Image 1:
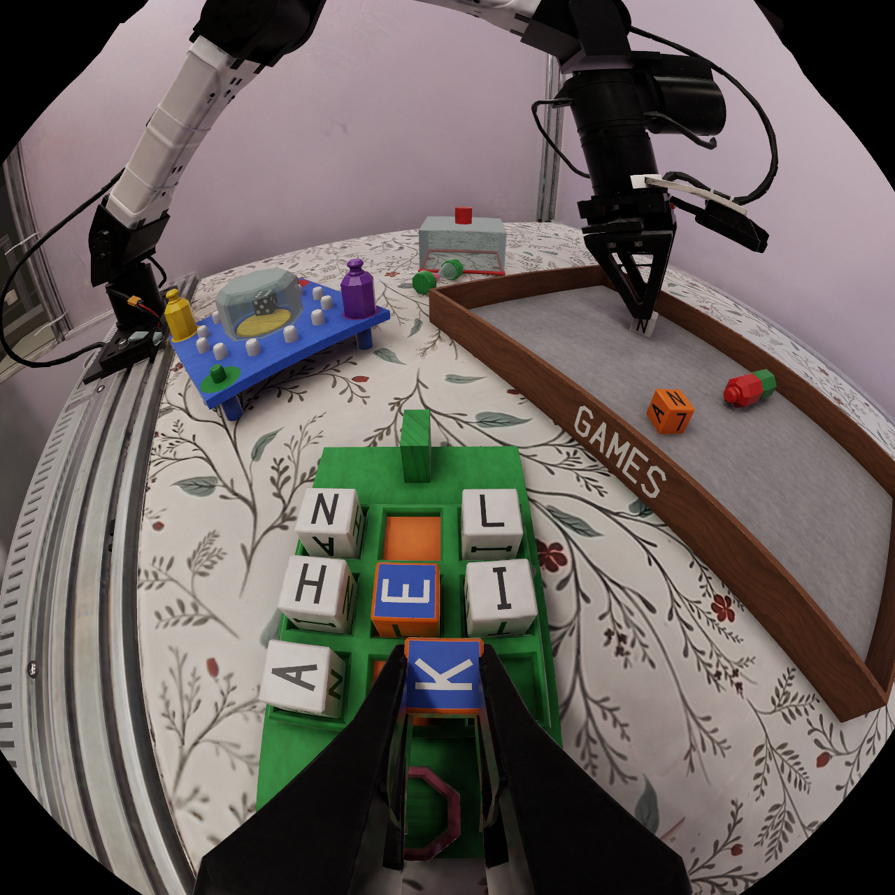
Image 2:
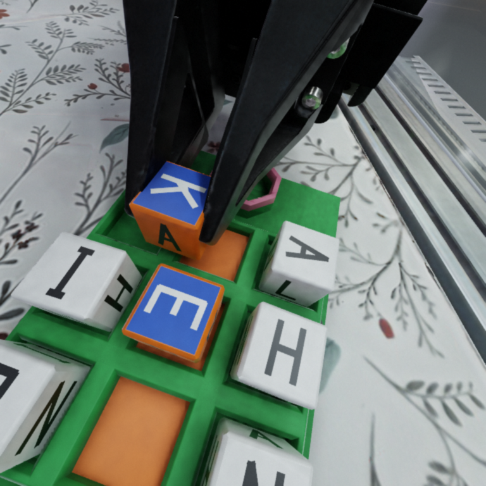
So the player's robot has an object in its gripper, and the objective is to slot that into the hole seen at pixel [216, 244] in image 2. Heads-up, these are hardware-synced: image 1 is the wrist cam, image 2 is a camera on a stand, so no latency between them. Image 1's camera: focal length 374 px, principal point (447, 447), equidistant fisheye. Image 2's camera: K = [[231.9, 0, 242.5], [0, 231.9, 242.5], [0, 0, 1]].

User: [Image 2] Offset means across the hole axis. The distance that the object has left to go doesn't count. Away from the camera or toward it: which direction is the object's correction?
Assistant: Toward the camera.

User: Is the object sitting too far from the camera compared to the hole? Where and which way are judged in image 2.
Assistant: Yes

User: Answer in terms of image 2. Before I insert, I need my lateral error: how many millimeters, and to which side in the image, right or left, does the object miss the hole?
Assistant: 11.1 mm, left

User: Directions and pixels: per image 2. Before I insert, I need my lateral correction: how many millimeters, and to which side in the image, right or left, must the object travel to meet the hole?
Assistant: 11.1 mm, right

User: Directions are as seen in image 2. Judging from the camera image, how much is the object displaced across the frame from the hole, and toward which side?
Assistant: 11.1 mm toward the left
